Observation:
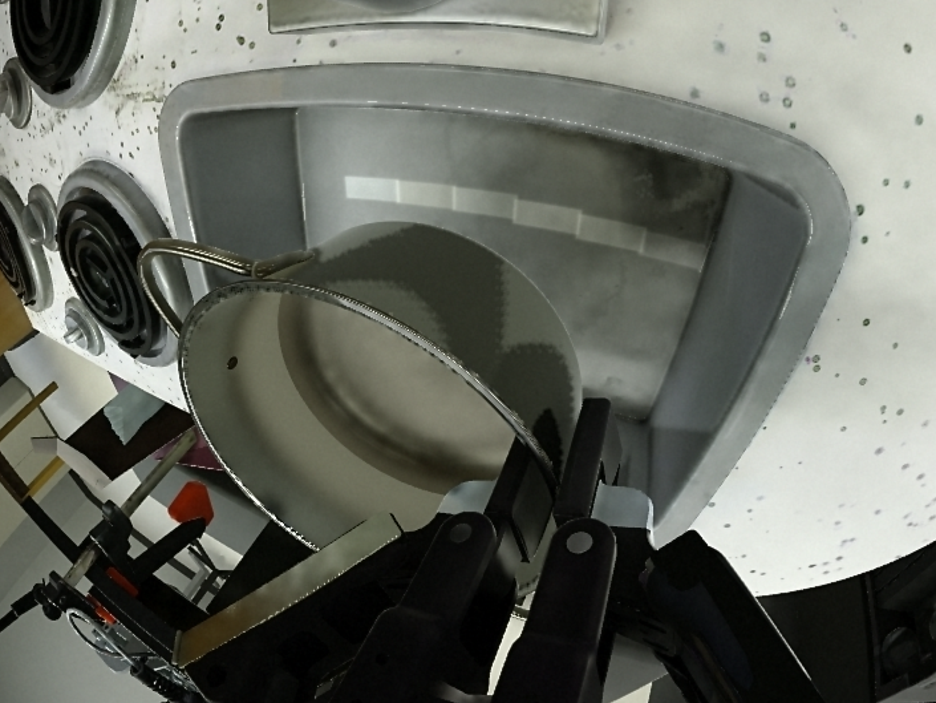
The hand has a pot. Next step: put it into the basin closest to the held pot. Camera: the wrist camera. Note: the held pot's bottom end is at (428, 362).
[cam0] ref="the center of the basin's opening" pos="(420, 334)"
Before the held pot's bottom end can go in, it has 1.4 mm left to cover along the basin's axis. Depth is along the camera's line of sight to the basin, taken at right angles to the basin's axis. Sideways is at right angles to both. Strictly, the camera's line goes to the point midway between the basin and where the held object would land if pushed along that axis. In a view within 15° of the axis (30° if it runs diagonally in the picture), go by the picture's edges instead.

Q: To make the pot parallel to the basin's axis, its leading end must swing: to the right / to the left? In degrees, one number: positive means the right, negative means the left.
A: -1

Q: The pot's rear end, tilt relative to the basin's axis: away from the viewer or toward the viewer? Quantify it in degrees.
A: 1° away

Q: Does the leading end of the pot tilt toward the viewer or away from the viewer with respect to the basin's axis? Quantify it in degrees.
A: 1° toward

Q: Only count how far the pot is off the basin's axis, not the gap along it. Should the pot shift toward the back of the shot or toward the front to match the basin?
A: Toward the front

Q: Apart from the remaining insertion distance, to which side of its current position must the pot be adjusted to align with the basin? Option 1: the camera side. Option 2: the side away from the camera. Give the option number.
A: 1
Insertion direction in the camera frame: [0.37, -0.59, 0.72]
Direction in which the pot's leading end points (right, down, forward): [0.38, -0.59, 0.71]
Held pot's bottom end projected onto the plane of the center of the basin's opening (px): (430, 360)
